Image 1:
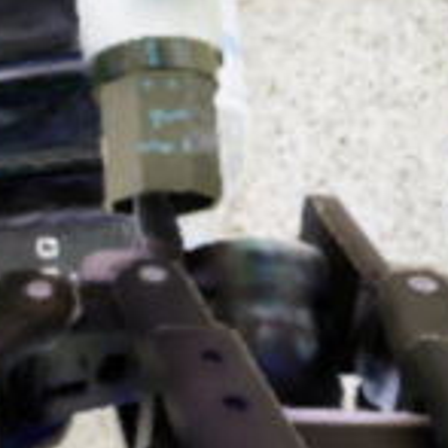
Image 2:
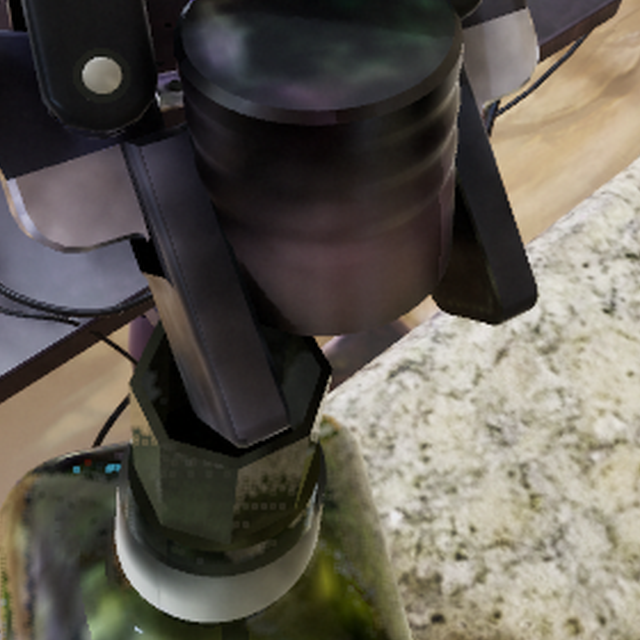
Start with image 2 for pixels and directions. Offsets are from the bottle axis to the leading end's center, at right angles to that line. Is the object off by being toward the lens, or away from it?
Away from the lens, 12.6 mm.
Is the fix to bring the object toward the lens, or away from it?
Toward the lens, 12.6 mm.
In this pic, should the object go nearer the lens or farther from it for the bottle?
Nearer
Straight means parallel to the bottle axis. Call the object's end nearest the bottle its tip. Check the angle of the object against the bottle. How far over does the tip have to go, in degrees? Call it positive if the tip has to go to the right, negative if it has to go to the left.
-9°
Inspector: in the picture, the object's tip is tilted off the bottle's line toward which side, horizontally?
Right
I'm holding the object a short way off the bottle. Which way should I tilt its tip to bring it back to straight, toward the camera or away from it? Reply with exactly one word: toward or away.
away
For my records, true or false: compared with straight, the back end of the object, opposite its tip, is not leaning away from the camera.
False
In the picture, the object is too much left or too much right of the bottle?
Too much right
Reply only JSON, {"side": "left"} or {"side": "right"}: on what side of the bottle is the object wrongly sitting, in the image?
{"side": "right"}
